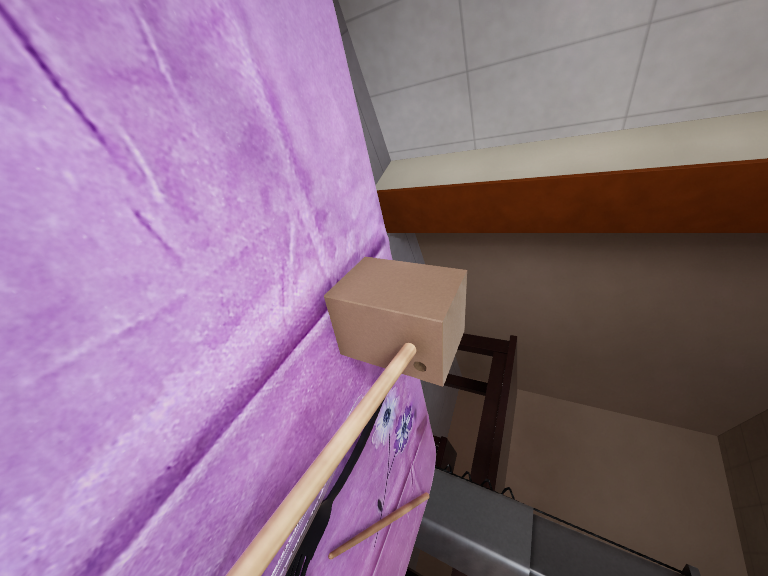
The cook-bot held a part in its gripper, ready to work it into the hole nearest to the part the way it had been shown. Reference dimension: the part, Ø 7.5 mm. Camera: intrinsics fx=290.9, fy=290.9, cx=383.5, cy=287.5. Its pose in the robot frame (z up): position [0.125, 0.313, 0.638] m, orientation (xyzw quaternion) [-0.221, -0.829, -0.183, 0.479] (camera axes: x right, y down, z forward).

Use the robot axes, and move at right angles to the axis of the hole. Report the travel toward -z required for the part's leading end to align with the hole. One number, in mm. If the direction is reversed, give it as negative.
-1.4
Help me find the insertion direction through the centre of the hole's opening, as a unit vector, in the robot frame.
[-1.00, 0.00, 0.00]
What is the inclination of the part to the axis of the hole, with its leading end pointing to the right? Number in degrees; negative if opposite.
5
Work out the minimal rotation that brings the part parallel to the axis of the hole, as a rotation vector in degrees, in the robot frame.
[0, -1, 9]
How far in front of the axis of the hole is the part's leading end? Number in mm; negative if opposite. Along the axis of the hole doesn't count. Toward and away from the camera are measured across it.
16.3
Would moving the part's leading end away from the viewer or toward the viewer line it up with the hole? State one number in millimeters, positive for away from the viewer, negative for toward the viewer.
16.3
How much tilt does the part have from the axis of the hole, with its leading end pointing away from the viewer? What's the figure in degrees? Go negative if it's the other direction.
8
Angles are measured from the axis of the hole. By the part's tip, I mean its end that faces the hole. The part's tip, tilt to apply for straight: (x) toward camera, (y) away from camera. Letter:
x
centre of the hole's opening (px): x=419, y=366
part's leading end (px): x=410, y=348
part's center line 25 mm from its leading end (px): x=389, y=377
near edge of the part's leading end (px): x=412, y=343
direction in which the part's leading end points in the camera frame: [0.48, -0.40, 0.78]
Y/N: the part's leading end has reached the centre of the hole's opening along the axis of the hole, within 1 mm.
no
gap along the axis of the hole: 4.3 mm
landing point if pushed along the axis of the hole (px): x=413, y=342
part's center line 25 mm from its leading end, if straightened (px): x=391, y=383
